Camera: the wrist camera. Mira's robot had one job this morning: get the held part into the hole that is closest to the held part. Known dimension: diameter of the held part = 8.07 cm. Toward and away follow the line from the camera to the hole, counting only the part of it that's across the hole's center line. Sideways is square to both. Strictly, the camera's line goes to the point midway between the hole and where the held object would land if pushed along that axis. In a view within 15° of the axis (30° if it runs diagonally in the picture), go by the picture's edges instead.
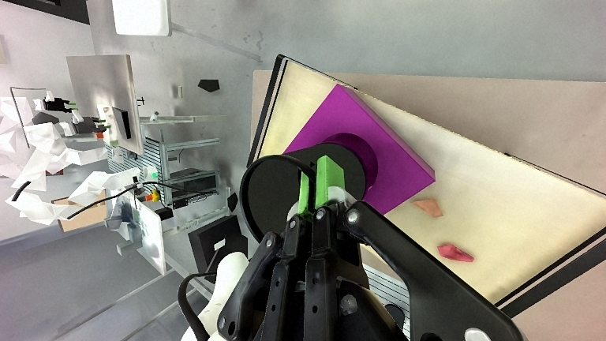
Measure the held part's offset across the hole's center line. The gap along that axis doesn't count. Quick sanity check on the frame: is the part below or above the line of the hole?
Below
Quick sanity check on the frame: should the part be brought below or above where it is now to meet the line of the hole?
Above
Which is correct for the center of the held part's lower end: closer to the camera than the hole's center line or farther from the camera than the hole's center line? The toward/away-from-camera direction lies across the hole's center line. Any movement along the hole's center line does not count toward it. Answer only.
Farther
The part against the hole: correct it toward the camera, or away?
toward the camera
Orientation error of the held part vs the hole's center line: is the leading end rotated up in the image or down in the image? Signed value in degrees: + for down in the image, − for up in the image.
-1
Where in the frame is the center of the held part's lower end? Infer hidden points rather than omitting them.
(332, 177)
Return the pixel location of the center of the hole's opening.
(343, 166)
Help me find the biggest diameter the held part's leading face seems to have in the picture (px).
73 px
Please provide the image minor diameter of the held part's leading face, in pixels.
65 px
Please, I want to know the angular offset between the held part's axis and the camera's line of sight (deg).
27°
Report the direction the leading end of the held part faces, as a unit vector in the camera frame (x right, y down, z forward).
[0.51, -0.21, 0.83]
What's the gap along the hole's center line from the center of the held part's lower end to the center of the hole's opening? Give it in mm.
Unclear from this far: probably 23 to 49 mm. A closer look would settle it.
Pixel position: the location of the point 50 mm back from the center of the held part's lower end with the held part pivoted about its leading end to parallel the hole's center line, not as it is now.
(310, 190)
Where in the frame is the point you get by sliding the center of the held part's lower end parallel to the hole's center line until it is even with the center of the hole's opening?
(341, 172)
